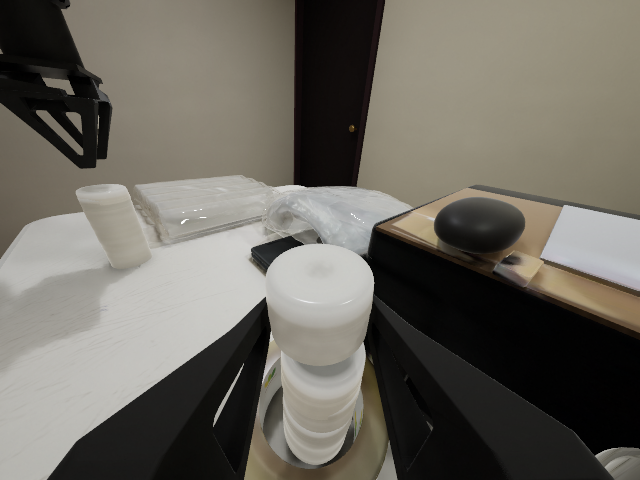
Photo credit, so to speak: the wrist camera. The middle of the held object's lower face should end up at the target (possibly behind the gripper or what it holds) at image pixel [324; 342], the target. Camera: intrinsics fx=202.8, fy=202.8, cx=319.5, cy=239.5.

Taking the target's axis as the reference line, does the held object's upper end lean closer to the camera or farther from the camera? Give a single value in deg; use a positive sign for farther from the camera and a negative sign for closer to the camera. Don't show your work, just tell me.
-1
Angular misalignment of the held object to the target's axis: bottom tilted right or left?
Right
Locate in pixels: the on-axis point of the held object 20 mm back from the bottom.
x=319, y=290
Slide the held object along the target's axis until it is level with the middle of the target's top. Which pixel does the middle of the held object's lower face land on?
x=316, y=342
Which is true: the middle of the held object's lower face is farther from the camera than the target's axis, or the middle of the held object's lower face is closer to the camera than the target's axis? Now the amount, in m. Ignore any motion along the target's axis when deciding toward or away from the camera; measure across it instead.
0.0006 m closer
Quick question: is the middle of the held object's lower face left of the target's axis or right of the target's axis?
Left
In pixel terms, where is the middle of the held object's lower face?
x=319, y=317
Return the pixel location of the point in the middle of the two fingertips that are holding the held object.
x=318, y=303
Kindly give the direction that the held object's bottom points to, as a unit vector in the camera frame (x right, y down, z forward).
[-0.01, 0.87, 0.49]
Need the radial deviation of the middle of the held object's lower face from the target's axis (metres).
0.0047
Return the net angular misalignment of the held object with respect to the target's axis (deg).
3
